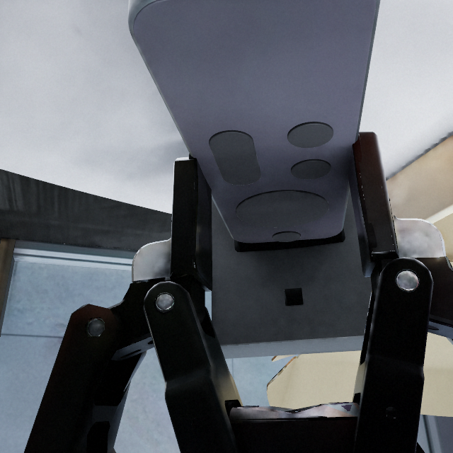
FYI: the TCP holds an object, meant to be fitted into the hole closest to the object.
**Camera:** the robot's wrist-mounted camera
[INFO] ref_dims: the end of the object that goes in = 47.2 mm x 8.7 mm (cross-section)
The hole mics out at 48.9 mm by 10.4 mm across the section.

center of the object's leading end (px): (287, 233)
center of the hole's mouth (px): (288, 238)
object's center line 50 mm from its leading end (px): (279, 184)
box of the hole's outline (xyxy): [234, 222, 345, 251]
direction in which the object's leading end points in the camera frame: [0.17, 0.35, 0.92]
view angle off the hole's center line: 25°
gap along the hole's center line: 3.9 mm
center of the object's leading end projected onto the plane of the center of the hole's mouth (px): (287, 236)
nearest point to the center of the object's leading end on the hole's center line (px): (287, 234)
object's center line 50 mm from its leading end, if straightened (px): (276, 171)
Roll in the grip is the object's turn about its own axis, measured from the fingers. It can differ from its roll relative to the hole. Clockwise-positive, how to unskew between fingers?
-2°
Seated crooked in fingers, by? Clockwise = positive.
+2°
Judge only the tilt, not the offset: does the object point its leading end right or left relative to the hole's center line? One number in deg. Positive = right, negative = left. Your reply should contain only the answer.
0
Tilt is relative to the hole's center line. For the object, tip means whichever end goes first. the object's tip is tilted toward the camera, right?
no
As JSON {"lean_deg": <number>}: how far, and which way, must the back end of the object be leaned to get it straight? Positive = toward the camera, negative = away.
{"lean_deg": -6}
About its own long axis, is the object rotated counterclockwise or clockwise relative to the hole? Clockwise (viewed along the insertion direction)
clockwise
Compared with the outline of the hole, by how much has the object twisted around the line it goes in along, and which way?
Clockwise, 2°.
